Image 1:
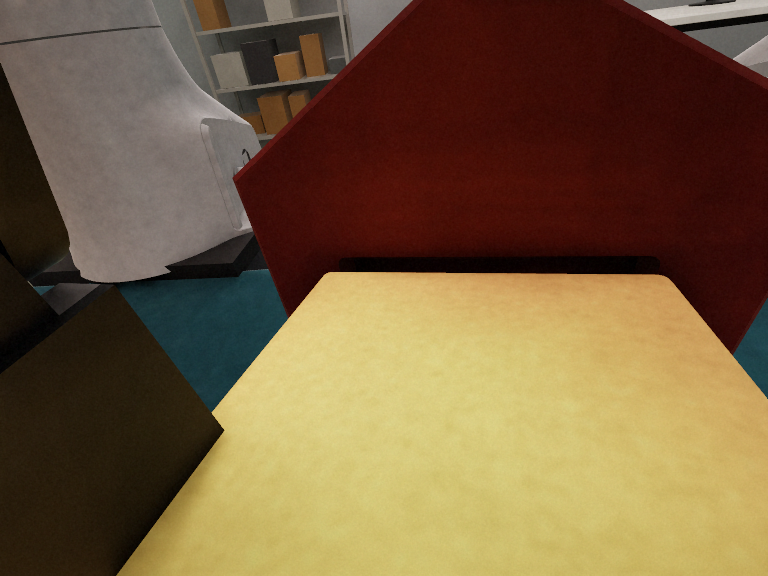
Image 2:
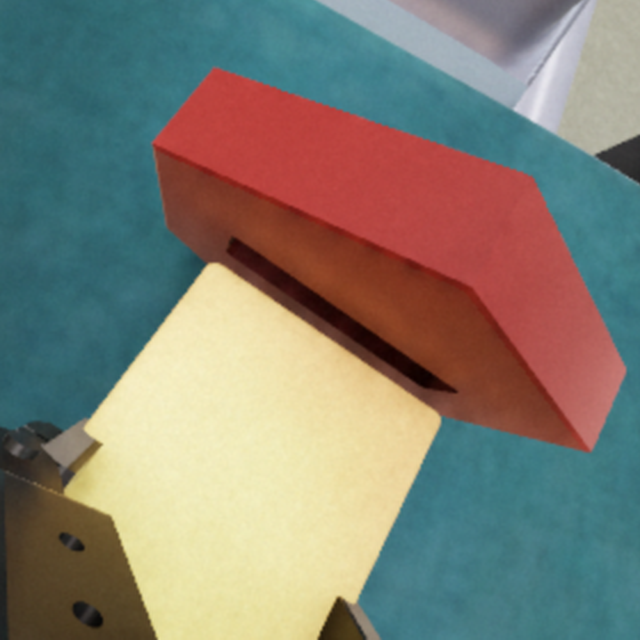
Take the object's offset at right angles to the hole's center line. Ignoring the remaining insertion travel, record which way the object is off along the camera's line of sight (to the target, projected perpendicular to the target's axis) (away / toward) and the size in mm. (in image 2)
Toward, 2.1 mm
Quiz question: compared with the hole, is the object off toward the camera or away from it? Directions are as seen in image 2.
Toward it
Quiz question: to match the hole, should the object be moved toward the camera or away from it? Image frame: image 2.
Away from it
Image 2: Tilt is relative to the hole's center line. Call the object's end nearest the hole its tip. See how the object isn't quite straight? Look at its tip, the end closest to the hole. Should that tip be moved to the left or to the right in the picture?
Right
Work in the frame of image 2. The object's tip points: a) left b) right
a
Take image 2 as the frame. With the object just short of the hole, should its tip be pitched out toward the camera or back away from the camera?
Out toward the camera
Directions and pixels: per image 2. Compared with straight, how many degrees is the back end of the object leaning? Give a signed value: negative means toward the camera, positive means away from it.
-7°
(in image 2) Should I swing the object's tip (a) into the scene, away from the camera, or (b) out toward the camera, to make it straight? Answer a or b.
b
